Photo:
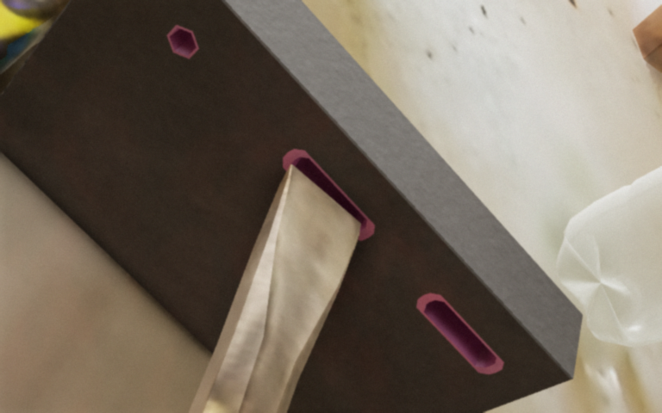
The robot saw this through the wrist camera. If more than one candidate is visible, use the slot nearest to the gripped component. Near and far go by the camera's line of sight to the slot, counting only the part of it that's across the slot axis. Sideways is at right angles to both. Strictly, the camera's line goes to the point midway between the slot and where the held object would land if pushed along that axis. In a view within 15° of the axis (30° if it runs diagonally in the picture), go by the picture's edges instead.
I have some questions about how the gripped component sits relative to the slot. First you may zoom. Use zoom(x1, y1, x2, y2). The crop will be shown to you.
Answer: zoom(50, 33, 430, 413)
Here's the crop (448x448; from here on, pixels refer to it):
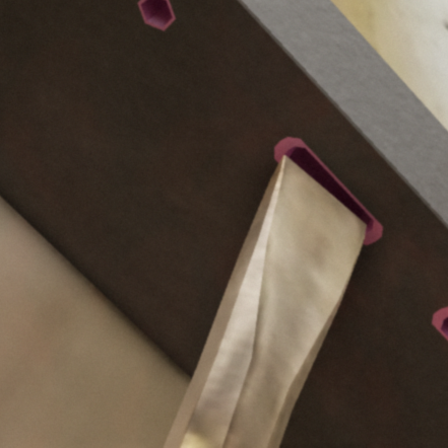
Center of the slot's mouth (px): (328, 192)
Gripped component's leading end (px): (325, 191)
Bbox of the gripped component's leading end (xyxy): [282, 154, 367, 226]
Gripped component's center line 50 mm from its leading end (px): (250, 377)
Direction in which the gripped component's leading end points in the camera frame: [0.25, -0.64, 0.73]
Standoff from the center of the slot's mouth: 3.8 mm

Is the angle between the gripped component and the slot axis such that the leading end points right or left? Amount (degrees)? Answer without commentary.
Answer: Left, 8°

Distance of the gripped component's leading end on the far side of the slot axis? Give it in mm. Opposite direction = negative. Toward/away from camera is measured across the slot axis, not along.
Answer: -2.9

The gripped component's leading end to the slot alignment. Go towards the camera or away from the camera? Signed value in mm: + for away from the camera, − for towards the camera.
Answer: 2.9

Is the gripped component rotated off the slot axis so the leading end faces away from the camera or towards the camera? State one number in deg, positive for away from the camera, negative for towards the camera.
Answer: -3

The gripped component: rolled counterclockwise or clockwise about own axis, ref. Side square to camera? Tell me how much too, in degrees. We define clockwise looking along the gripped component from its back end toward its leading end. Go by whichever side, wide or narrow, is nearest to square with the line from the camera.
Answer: Clockwise, 25°
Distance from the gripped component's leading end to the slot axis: 3.0 mm
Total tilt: 8°
